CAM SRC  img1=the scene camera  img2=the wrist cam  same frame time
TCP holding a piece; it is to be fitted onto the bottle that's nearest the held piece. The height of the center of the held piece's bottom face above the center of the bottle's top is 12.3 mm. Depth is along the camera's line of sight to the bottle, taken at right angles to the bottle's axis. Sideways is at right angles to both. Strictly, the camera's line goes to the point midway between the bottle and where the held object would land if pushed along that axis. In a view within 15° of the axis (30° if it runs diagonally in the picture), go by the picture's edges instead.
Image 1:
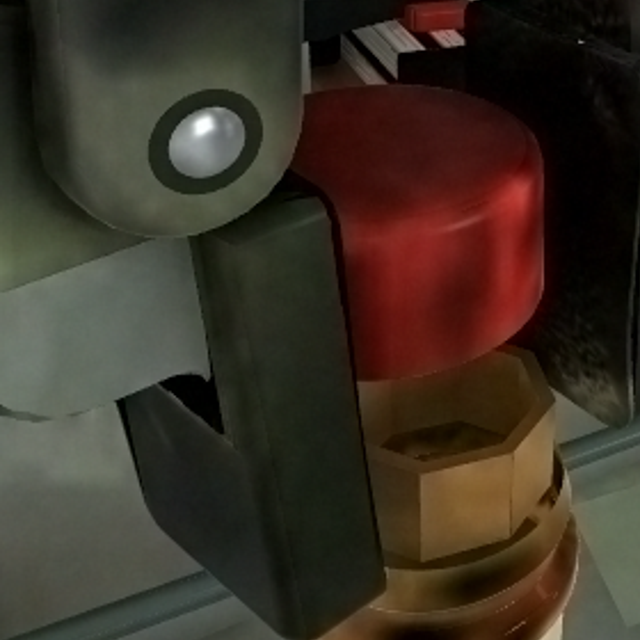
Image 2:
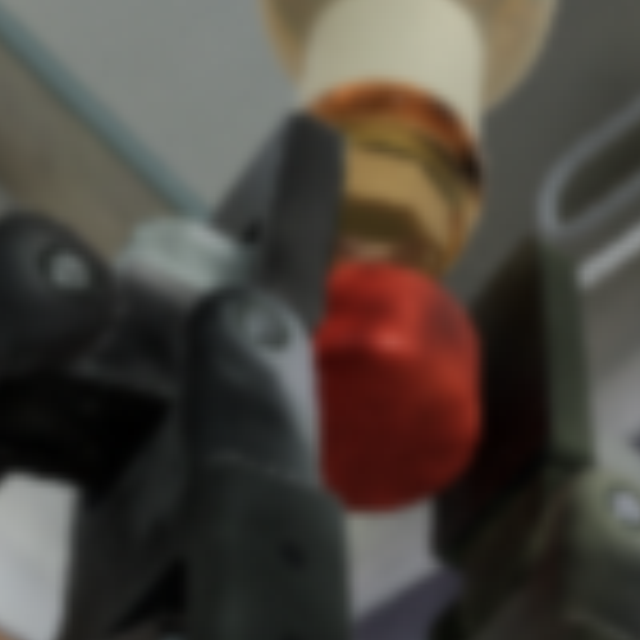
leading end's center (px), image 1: (392, 287)
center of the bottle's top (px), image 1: (442, 396)
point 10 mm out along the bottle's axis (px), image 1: (442, 306)
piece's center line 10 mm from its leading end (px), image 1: (384, 186)
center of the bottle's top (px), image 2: (363, 265)
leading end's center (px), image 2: (367, 353)
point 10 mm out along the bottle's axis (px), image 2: (355, 314)
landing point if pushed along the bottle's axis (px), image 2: (376, 291)
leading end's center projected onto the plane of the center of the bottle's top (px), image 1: (395, 401)

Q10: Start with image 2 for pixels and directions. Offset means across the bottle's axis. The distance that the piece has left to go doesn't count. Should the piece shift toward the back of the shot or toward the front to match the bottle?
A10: Toward the front

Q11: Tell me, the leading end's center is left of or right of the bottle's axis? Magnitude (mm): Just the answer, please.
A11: right, 2 mm

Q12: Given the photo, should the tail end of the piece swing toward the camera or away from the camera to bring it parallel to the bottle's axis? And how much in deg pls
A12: toward, 2°

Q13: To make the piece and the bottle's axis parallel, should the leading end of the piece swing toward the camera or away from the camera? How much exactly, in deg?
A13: away, 2°

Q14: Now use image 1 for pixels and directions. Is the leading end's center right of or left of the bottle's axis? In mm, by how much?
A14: left, 4 mm

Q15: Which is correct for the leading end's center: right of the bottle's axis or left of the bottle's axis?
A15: left
